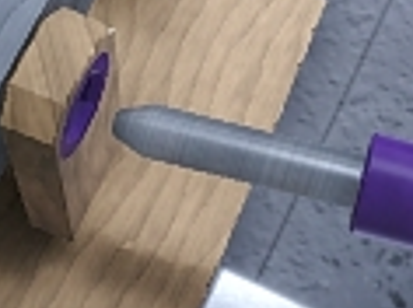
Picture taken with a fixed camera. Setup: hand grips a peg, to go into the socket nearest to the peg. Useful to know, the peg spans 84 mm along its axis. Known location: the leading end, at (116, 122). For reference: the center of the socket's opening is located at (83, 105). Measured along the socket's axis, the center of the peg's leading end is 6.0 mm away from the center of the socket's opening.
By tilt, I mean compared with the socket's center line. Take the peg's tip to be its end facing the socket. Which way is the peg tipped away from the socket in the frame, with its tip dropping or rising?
dropping
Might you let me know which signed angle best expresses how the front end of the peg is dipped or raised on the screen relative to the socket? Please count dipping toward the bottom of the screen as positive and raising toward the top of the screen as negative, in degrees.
+8°
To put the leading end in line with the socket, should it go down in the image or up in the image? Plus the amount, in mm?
0.6 mm up
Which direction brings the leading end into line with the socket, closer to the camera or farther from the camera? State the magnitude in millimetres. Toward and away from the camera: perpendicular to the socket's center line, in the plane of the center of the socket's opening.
Hard to tell from this view: probably between 0.0 mm and 11.0 mm farther. I'd look again from closer, or from another side.
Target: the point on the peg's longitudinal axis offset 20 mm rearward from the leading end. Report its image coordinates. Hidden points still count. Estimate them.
(251, 155)
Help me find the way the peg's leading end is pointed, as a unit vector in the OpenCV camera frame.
[-0.97, -0.24, 0.00]
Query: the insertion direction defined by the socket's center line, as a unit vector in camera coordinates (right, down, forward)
[-0.92, -0.37, -0.07]
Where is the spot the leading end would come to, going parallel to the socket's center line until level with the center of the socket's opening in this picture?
(76, 106)
